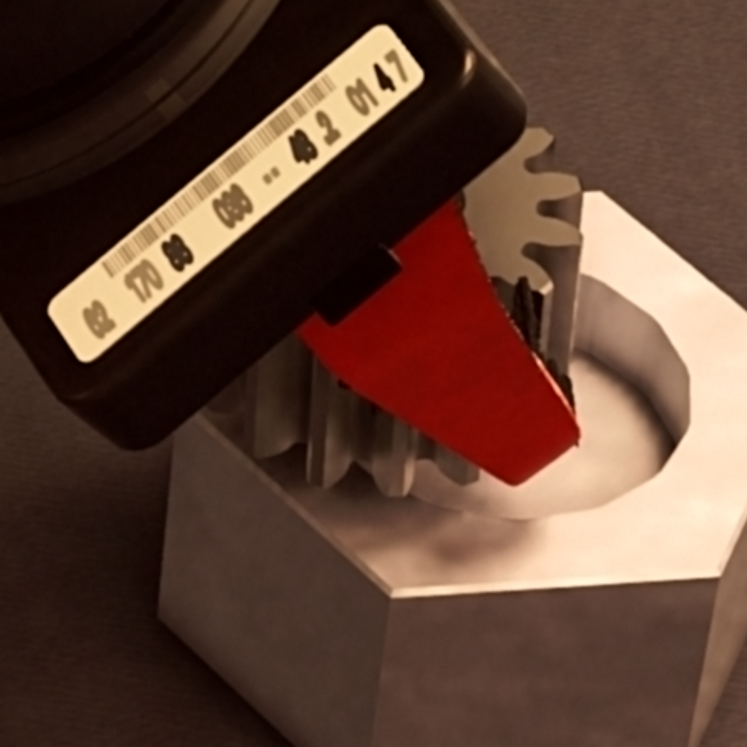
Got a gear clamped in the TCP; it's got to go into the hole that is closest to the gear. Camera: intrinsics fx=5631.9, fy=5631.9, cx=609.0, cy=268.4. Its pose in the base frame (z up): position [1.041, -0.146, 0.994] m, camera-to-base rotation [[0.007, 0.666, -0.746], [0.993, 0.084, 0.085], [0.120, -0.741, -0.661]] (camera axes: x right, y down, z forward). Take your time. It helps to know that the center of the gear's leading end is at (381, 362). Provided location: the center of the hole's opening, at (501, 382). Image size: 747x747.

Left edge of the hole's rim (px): (308, 355)
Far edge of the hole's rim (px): (516, 254)
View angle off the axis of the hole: 47.3°
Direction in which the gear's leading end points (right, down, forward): [-0.08, 0.72, 0.69]
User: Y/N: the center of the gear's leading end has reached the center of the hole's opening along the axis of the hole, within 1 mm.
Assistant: No
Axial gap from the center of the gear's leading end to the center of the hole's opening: 4.9 mm
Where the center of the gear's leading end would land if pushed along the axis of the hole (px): (377, 394)
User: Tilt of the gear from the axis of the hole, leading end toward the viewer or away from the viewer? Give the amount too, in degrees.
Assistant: Away, 2.2°
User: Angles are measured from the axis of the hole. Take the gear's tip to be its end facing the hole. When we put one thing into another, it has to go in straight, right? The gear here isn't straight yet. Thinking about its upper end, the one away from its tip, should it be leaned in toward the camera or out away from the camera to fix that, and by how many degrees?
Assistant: Out away from the camera, 2.2 degrees.
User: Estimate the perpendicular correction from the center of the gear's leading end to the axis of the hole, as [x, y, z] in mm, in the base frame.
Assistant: [-3.7, 14.0, 0.0]
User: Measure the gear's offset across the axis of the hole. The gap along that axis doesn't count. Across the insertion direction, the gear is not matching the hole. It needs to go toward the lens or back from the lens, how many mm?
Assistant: Back from the lens, 4.7 mm.
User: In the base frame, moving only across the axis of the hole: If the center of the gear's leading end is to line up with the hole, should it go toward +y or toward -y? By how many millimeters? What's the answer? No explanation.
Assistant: +y, 14.0 mm
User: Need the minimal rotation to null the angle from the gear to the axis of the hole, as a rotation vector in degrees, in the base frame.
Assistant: [-2, -2, 0]
